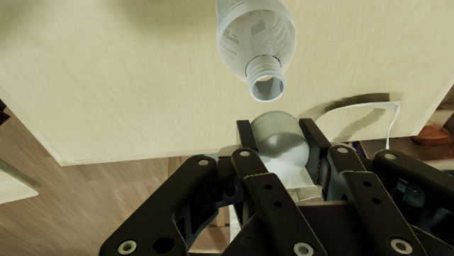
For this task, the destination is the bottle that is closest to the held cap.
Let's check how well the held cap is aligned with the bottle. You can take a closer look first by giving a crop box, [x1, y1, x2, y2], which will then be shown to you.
[210, 50, 390, 230]
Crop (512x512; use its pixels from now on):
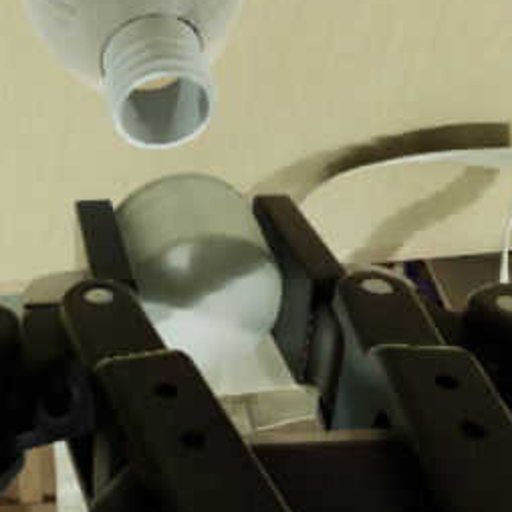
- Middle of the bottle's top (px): x=164, y=111
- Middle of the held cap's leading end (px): x=179, y=239
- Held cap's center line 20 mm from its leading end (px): x=199, y=296
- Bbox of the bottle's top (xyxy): [112, 70, 216, 149]
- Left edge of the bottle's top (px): x=113, y=124
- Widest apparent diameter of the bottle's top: 105 px
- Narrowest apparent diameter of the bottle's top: 76 px
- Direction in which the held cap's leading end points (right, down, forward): [-0.05, -0.52, 0.85]
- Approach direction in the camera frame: [-0.06, -0.75, 0.65]
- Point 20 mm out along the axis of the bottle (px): x=178, y=170
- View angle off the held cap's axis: 34°
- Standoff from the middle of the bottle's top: 39.4 mm
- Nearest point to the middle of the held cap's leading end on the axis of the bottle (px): x=193, y=236
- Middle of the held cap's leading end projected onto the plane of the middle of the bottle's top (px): x=151, y=114
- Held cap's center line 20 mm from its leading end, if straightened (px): x=197, y=318

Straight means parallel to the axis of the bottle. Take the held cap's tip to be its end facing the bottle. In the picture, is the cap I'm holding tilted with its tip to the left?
Yes

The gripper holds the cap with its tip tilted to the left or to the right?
The tip is tilted to the left.

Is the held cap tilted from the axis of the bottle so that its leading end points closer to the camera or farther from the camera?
Farther

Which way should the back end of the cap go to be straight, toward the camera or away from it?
Away from the camera, by 17°.
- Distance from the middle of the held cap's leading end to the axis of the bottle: 3.0 mm
